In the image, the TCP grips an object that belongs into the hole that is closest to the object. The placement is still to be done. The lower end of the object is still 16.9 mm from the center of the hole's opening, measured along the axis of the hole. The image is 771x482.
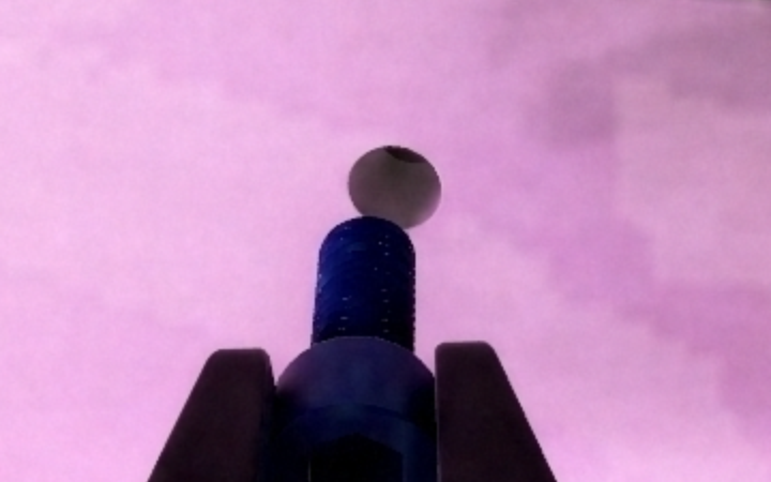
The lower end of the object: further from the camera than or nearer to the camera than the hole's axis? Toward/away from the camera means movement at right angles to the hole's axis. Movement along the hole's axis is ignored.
nearer

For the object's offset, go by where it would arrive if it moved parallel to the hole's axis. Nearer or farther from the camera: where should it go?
farther

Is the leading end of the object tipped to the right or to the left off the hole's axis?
left

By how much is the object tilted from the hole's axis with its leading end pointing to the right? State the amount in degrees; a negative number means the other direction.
-7

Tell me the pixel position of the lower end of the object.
(367, 253)

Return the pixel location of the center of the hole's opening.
(394, 189)

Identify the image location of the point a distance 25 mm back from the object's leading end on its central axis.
(354, 441)

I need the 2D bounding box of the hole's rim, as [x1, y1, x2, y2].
[349, 147, 440, 229]

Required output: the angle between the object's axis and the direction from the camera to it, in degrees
33°

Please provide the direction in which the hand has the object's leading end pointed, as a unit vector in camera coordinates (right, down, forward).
[0.03, -0.58, 0.81]

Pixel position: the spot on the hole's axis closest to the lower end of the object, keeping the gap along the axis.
(365, 281)

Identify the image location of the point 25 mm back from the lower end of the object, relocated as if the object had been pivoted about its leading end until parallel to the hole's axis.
(310, 432)

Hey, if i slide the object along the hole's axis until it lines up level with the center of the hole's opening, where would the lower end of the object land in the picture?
(396, 162)
